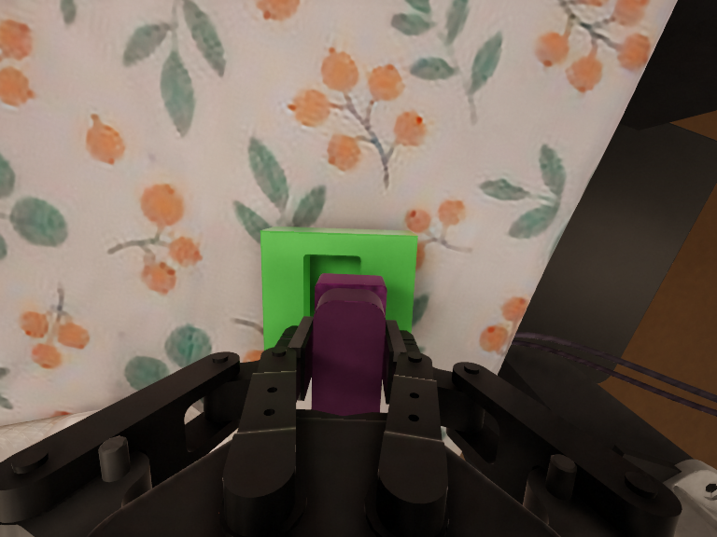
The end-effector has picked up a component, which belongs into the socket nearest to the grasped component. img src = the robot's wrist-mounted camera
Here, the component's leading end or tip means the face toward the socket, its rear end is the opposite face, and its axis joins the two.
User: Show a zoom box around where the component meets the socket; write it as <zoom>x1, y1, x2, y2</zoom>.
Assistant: <zoom>220, 190, 450, 420</zoom>
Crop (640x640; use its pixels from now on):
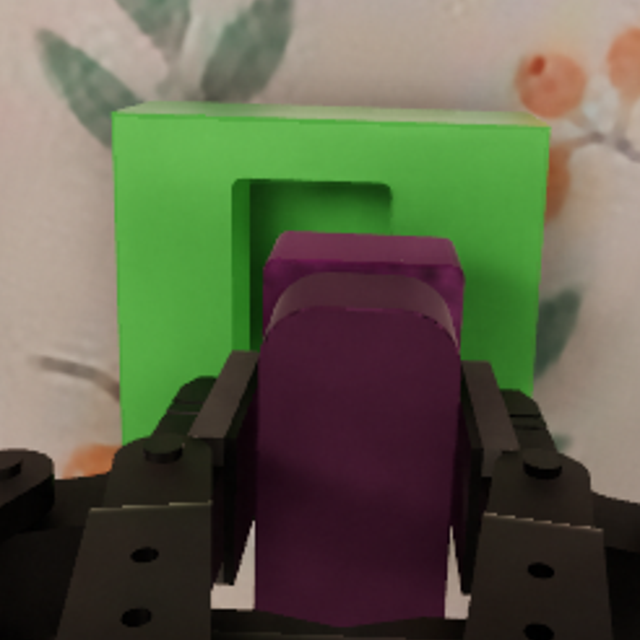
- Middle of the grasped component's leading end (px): x=359, y=400
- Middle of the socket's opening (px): x=309, y=331
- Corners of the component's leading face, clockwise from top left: x=277, y=229, x=455, y=237, x=434, y=556, x=270, y=550
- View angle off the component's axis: 24°
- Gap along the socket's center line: 24.2 mm
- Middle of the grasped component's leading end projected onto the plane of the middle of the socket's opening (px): x=363, y=353
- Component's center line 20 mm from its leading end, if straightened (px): x=354, y=450
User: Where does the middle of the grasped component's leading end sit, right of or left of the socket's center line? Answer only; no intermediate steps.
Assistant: Right
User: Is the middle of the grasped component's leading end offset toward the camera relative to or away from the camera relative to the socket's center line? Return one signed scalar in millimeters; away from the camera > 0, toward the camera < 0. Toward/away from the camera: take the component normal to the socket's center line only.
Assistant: 2.7
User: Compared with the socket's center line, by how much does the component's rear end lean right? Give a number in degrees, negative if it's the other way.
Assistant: 1
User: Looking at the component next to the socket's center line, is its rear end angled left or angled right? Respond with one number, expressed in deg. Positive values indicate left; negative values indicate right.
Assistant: -1
